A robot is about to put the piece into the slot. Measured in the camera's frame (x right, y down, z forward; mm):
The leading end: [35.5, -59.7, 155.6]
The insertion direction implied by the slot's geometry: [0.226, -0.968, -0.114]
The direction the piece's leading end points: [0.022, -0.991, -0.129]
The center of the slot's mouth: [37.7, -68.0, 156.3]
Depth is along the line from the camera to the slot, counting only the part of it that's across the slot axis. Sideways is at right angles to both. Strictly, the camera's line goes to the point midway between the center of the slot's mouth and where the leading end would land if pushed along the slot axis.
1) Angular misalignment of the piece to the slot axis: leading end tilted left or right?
Left

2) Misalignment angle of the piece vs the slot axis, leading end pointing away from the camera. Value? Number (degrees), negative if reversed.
-3

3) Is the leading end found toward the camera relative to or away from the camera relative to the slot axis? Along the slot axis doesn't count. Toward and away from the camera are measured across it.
Toward
